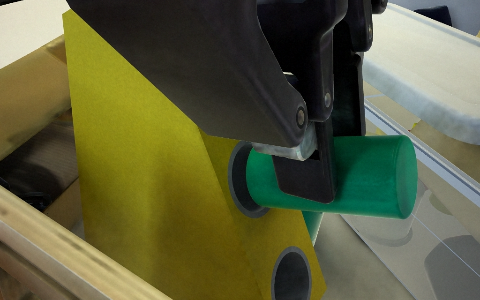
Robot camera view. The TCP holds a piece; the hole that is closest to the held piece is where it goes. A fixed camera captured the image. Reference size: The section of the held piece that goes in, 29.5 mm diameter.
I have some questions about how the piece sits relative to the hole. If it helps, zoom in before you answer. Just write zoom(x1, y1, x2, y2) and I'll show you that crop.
zoom(160, 20, 440, 300)
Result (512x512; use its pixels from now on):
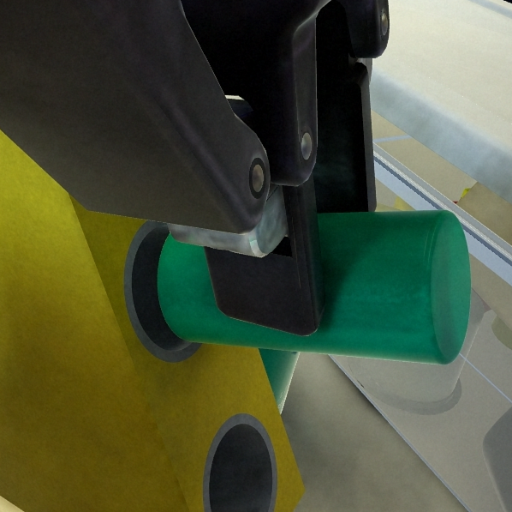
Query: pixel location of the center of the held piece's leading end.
[191, 279]
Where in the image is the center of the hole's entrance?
[172, 287]
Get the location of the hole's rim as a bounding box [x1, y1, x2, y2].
[131, 225, 208, 351]
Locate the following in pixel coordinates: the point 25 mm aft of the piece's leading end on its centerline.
[287, 281]
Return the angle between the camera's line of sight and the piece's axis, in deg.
56.2
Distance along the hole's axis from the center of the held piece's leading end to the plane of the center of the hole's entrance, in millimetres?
5.0 mm
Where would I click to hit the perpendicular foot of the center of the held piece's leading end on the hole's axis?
[189, 286]
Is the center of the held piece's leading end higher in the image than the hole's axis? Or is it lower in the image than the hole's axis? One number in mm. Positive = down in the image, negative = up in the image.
-1.6
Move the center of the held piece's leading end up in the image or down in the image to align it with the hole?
Down
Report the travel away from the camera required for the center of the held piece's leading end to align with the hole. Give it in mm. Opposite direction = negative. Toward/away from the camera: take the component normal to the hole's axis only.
-1.2
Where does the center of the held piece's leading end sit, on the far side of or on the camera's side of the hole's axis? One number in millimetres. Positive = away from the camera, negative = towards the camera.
1.2
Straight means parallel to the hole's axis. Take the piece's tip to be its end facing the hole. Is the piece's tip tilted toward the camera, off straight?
Yes.
